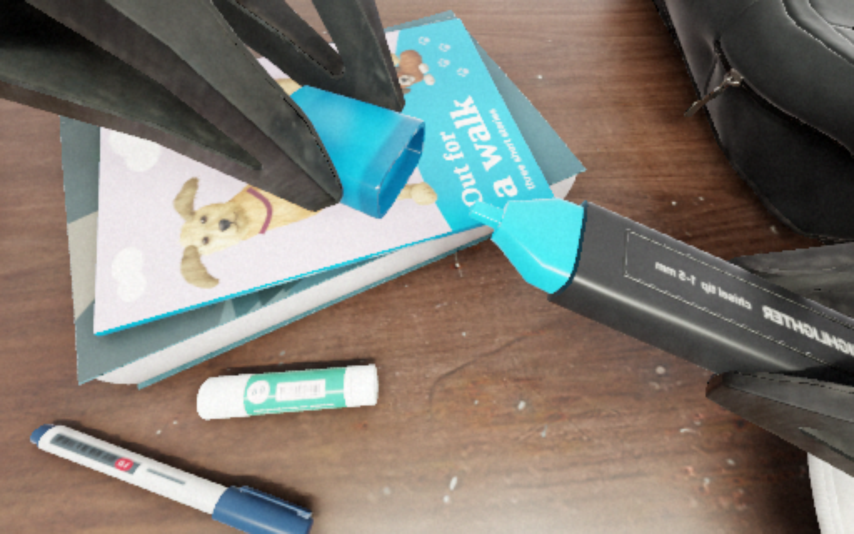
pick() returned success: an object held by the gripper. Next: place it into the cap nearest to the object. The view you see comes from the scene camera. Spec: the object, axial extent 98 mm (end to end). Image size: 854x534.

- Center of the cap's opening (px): [402, 169]
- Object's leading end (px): [469, 206]
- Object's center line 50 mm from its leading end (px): [663, 291]
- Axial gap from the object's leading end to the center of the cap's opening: 1.76 cm
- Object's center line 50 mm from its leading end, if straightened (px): [679, 285]
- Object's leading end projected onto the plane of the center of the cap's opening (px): [403, 181]
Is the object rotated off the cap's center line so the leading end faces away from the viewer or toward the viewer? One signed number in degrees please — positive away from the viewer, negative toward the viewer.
-5
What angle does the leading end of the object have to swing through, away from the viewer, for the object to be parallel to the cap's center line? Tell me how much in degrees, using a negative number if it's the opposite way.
5
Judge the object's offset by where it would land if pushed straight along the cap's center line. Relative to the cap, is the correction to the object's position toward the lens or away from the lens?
Toward the lens
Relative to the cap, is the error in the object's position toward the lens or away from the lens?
Away from the lens
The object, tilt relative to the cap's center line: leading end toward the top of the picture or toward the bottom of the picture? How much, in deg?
Up, 3 degrees
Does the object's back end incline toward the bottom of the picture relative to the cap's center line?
Yes
